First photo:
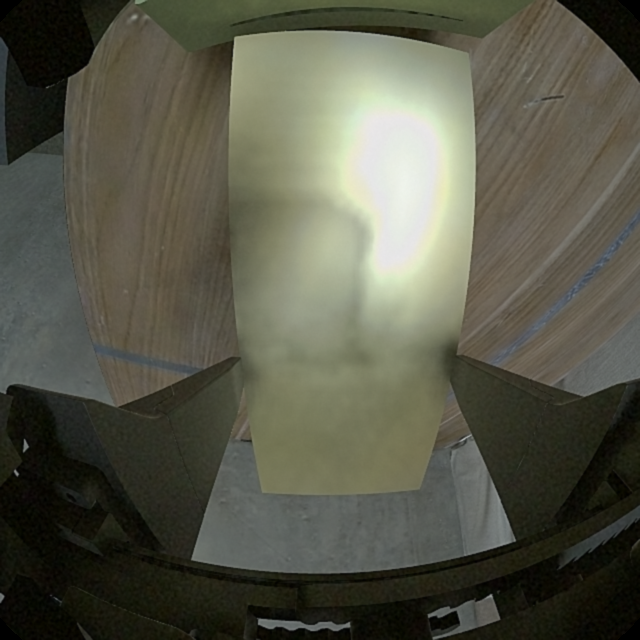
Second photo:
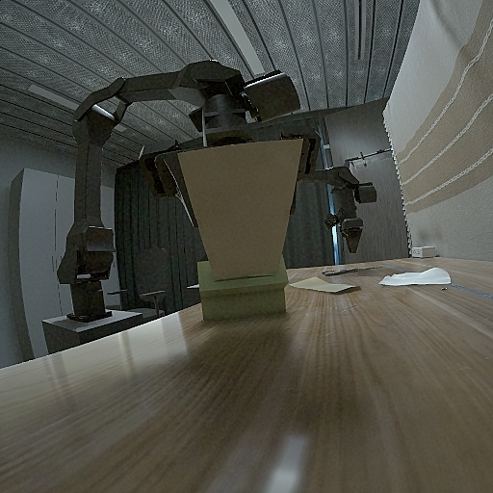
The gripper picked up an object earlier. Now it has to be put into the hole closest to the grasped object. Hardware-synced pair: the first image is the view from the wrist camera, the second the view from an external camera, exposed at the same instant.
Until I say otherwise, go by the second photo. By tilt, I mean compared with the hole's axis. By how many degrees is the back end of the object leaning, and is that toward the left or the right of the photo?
8°, toward the left.
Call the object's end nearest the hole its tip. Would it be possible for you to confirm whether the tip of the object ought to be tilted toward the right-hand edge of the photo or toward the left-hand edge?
It ought to be tilted toward the left-hand edge.
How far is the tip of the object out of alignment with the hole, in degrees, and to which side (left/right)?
8 degrees, right
